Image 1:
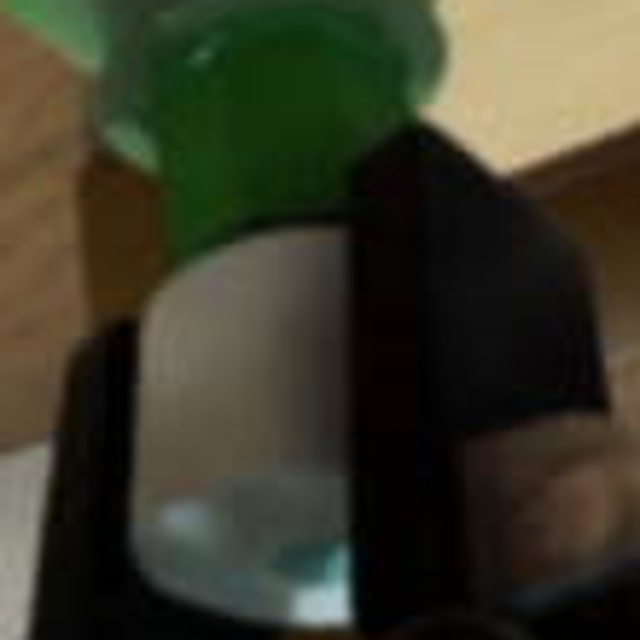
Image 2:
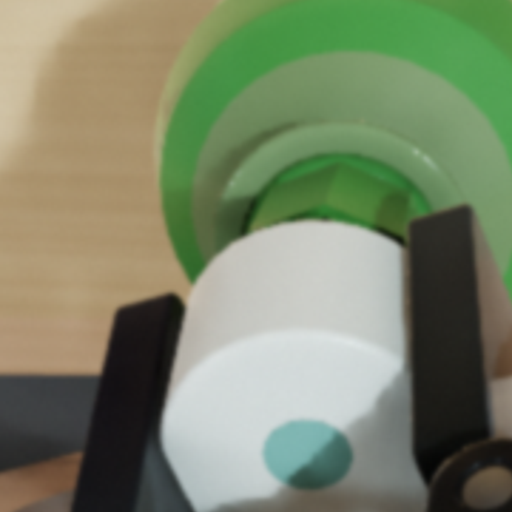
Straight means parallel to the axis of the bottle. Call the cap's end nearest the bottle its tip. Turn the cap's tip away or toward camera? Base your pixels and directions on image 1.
toward
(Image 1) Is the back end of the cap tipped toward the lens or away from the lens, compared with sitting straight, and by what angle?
Toward the lens, 12°
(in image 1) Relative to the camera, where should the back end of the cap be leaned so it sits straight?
Away from the camera
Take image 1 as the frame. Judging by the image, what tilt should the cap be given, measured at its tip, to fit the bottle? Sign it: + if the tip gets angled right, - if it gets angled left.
-7°
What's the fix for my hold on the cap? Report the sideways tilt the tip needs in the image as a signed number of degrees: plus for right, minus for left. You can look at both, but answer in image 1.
-7°
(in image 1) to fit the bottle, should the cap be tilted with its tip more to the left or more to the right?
left
